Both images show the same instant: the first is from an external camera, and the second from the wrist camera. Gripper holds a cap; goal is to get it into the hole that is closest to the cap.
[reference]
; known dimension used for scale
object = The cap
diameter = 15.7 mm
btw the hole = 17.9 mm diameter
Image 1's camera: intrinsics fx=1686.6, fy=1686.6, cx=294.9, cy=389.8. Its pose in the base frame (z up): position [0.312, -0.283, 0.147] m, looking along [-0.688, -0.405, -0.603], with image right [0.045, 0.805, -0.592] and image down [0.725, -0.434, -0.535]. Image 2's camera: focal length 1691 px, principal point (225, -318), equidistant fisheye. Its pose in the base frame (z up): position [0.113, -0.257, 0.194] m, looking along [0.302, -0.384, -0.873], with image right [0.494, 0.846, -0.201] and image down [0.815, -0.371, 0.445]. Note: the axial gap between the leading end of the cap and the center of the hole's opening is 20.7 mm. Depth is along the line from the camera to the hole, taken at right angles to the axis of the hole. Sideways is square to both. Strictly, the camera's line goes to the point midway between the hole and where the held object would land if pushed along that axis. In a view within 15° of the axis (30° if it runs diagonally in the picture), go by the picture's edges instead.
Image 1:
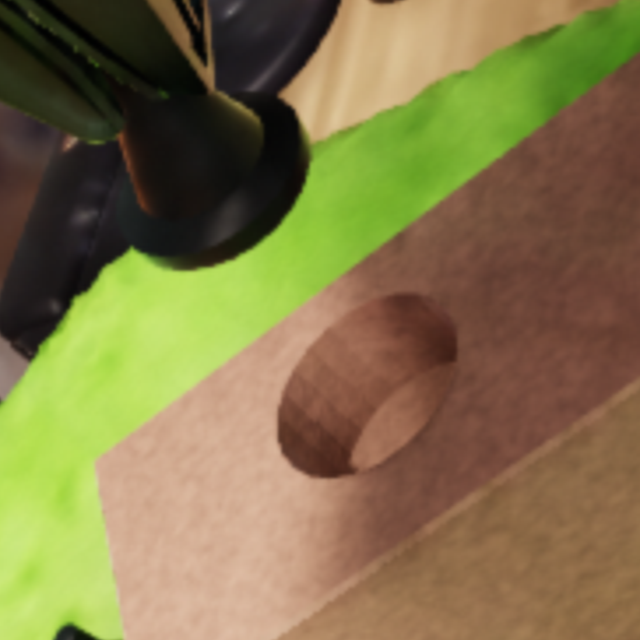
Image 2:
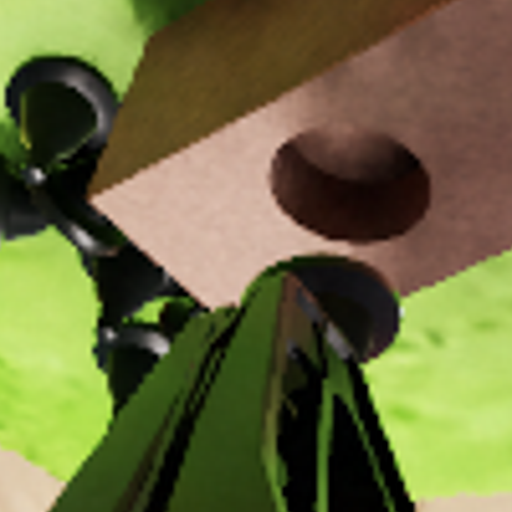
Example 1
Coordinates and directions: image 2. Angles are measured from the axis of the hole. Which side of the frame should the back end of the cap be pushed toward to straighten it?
Left

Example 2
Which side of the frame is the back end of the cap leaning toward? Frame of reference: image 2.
Right

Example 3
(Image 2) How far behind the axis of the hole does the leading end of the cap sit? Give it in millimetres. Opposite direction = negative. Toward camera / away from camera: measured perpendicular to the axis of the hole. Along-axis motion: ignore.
-3.6

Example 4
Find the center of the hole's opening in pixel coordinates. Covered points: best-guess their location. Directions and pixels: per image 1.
(364, 383)

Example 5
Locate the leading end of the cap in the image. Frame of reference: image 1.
(225, 194)

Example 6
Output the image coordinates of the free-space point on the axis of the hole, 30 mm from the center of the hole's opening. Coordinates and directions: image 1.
(124, 156)

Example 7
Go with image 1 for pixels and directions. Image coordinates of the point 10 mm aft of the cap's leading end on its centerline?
(155, 106)

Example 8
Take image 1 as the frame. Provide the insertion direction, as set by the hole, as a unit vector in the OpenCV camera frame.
[0.59, 0.54, 0.60]

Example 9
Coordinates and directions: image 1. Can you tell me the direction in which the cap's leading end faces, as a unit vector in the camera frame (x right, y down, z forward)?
[0.47, 0.55, 0.69]

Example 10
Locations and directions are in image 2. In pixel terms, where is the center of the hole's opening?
(349, 186)

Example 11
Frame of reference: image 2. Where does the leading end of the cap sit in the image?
(320, 302)

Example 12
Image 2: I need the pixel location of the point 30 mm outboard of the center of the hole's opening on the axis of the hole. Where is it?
(302, 396)

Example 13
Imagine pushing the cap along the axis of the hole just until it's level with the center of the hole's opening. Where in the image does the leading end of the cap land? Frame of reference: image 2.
(351, 162)

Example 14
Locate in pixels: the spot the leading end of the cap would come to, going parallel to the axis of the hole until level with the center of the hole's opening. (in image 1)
(379, 346)
